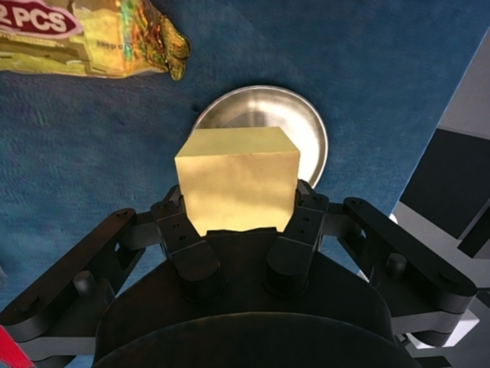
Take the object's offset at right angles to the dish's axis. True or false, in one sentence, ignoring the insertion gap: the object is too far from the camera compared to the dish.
False, it is not too far from the camera.
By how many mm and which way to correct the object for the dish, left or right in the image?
18.0 mm right
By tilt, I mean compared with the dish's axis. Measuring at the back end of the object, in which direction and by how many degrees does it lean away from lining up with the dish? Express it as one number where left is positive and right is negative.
+4°
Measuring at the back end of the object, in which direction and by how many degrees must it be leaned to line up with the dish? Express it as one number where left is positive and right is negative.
-4°
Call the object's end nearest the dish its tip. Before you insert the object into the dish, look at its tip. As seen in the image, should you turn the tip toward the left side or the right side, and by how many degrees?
The left side, 4 degrees
